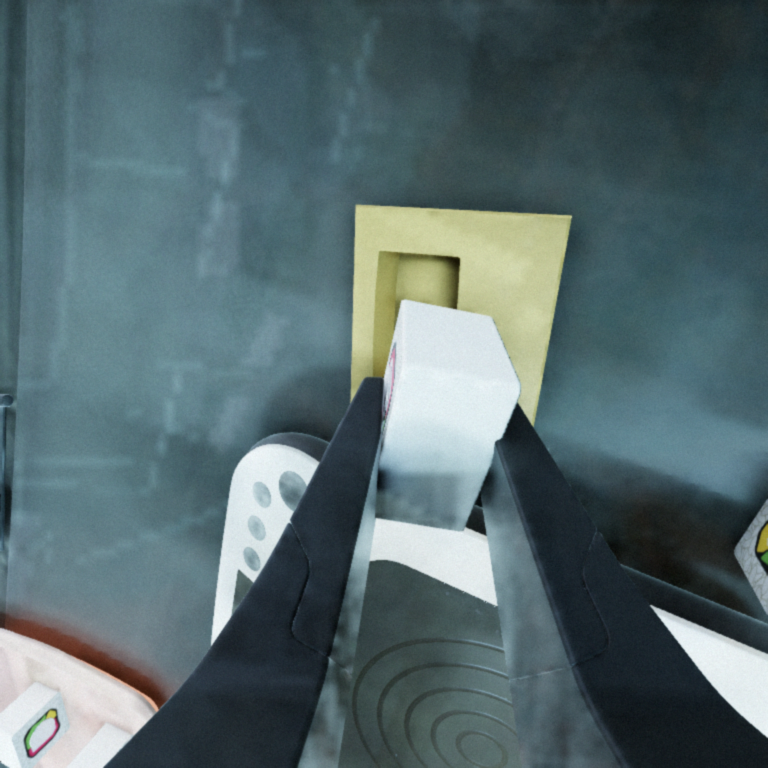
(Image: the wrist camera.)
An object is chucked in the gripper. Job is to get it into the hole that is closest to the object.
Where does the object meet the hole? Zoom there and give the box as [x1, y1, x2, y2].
[220, 190, 640, 610]
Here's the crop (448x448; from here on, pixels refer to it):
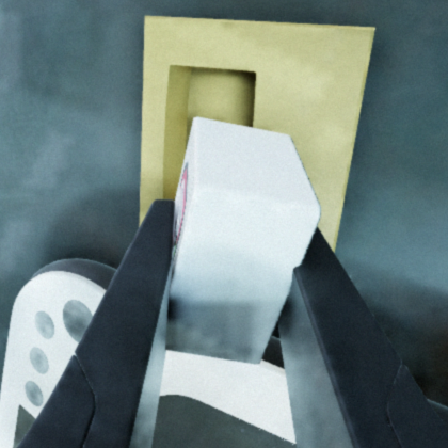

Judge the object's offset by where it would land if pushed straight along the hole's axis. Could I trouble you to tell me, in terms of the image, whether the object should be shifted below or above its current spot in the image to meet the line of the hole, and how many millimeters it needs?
Above, 8.5 mm

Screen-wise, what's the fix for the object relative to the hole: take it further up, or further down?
Take it further up on the screen.

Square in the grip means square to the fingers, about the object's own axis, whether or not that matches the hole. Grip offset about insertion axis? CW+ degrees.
+11°

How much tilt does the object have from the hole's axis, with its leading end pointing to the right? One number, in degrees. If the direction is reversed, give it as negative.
-17

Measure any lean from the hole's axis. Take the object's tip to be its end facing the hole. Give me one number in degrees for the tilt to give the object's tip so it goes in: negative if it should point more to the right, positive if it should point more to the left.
-17°

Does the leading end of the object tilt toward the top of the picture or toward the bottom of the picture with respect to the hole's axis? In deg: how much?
12 degrees up

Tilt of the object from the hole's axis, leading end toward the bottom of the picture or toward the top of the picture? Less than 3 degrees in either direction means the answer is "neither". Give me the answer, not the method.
Up

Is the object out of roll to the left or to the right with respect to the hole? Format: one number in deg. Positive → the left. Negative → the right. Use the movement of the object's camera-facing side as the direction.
-10

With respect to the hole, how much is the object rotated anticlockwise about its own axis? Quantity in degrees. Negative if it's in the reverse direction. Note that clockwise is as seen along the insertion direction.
-10
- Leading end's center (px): [221, 197]
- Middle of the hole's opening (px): [206, 146]
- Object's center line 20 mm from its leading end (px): [226, 251]
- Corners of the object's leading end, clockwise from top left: [194, 113], [289, 132], [243, 267], [162, 253]
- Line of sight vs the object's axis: 30 degrees
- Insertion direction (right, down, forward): [0.32, -0.32, 0.89]
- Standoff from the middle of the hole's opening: 1.24 cm
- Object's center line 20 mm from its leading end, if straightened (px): [195, 230]
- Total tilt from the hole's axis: 21 degrees
